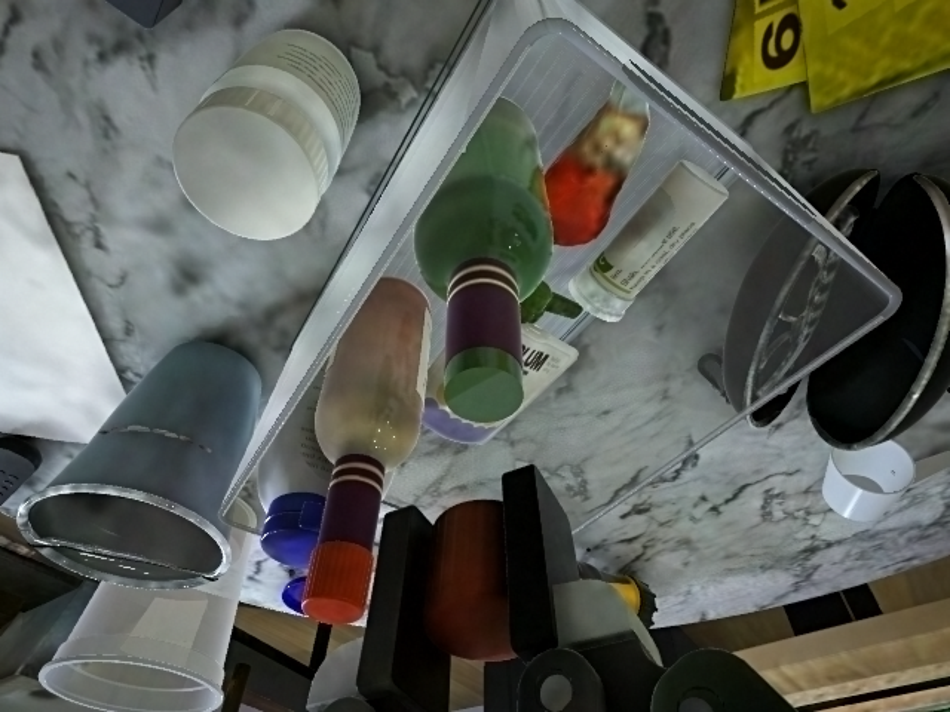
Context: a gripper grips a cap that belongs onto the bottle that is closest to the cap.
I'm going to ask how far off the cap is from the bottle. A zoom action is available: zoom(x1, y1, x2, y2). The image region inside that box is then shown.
zoom(240, 260, 640, 660)
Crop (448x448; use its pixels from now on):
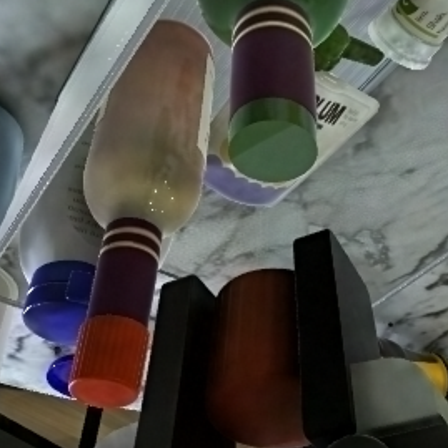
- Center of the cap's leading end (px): (275,308)
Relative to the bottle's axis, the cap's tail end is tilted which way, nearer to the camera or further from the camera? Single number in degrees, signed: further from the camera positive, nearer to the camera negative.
-8
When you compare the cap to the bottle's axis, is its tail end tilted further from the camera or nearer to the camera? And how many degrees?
Nearer, 8°
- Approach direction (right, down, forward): [0.01, -0.66, 0.75]
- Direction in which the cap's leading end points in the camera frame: [0.02, -0.55, 0.83]
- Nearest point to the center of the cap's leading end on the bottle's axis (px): (273,286)
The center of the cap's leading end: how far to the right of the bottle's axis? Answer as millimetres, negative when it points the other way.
0.4
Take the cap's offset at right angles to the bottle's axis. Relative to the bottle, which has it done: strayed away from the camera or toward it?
away
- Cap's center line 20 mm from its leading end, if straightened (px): (275,413)
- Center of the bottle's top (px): (273,153)
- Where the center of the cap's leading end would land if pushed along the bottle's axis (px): (274,176)
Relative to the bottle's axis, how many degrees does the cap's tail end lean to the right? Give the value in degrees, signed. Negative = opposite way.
-1
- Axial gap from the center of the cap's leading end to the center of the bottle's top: 34.9 mm
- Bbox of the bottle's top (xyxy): [228, 120, 317, 183]
